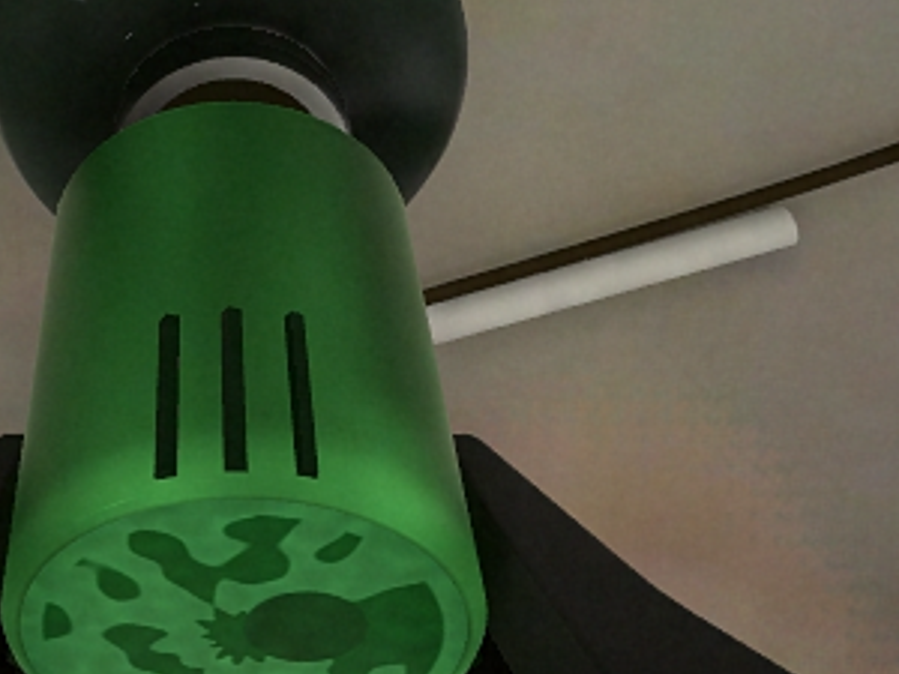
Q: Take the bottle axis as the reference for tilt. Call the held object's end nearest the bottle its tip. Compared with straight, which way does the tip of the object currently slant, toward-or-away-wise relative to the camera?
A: Toward the camera
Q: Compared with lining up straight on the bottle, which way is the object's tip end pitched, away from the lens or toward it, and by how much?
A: Toward the lens, 11°
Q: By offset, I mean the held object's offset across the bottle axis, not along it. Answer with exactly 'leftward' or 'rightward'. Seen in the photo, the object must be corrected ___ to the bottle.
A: rightward
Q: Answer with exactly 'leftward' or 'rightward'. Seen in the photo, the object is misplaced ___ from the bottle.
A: leftward
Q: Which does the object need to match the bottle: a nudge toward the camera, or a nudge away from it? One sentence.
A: It needs a nudge toward the camera.
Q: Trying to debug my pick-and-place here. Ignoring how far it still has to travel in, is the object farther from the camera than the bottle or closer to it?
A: Farther
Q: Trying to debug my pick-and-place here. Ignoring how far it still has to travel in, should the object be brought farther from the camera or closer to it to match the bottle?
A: Closer
